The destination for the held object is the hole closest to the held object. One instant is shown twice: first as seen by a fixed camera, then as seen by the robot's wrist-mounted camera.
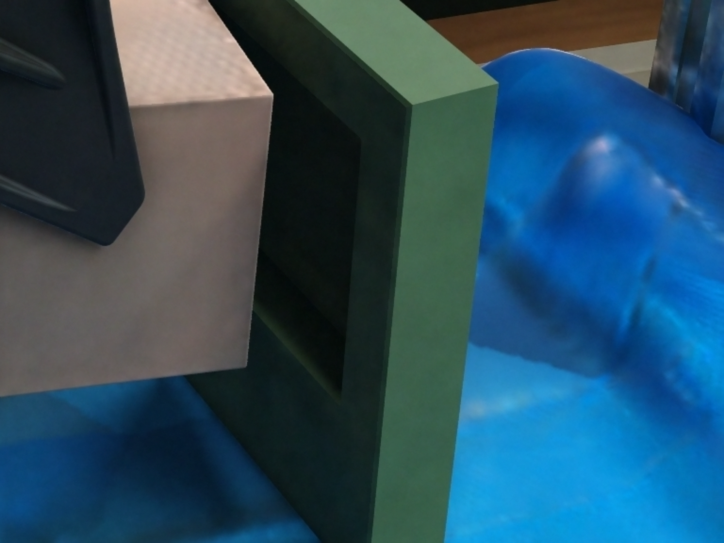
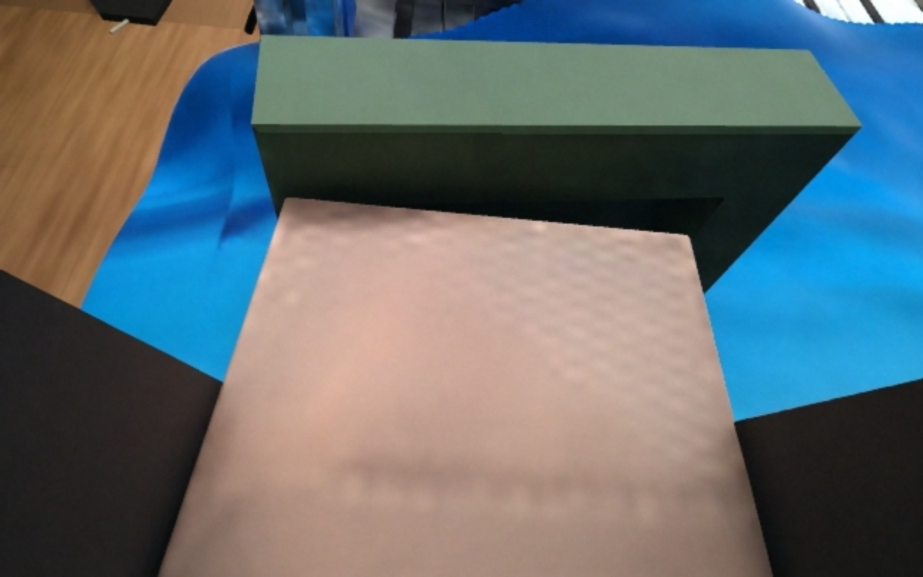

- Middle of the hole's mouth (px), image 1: x=274, y=200
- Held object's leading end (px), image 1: x=213, y=160
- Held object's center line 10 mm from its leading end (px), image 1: x=164, y=165
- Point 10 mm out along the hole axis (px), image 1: x=229, y=212
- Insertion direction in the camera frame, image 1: [0.86, -0.25, 0.45]
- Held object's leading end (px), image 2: x=469, y=324
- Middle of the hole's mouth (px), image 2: x=516, y=299
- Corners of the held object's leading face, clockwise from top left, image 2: x=283, y=193, x=690, y=233, x=580, y=402, x=331, y=381
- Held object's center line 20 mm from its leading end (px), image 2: x=463, y=427
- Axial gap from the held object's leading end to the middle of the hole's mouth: 7.6 mm
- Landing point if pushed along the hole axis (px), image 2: x=464, y=289
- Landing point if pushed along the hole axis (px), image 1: x=247, y=152

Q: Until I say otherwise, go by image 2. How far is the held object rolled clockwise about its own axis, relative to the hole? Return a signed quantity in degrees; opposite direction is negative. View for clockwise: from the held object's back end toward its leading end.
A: -1

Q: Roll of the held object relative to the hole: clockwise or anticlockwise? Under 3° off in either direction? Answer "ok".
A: ok

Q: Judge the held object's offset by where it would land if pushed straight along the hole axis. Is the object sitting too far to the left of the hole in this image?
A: Yes

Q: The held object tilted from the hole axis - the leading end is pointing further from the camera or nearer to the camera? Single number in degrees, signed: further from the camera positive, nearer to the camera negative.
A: 6

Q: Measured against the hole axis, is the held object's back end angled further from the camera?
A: No

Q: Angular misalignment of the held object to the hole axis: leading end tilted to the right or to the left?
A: Right

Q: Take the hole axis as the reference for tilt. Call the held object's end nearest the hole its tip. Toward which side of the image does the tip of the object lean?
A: Right

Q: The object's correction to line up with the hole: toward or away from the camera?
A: Away

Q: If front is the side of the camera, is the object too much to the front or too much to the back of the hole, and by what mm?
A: Too much to the front, 7.3 mm.

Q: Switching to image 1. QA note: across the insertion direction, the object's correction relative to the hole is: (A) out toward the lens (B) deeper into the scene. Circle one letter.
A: A
